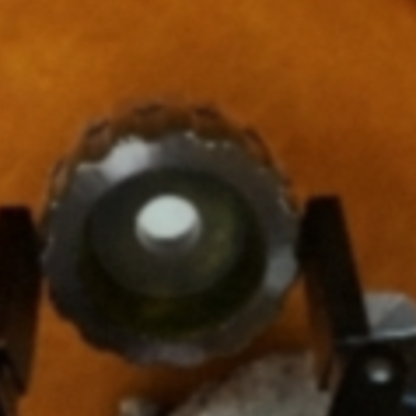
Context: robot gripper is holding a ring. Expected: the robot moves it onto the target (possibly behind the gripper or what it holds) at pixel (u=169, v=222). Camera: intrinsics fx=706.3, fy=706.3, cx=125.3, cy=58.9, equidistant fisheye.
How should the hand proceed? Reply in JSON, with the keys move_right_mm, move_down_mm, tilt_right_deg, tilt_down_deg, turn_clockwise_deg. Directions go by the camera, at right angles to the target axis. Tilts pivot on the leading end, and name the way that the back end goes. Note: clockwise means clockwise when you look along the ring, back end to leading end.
{"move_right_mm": 0.9, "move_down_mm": 4.9, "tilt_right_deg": -1, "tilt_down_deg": -10, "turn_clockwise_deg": 0}
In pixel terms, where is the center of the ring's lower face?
(166, 209)
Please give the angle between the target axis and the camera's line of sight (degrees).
11
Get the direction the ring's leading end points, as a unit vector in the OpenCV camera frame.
[0.02, -0.14, 0.99]
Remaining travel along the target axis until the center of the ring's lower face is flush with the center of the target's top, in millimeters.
Hard to tell from nearly end-on: probably 0 to 14 mm. A look from the side would help.
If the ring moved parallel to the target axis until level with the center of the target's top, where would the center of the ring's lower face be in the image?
(166, 204)
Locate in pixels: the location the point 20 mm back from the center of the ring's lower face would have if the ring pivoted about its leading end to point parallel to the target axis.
(167, 224)
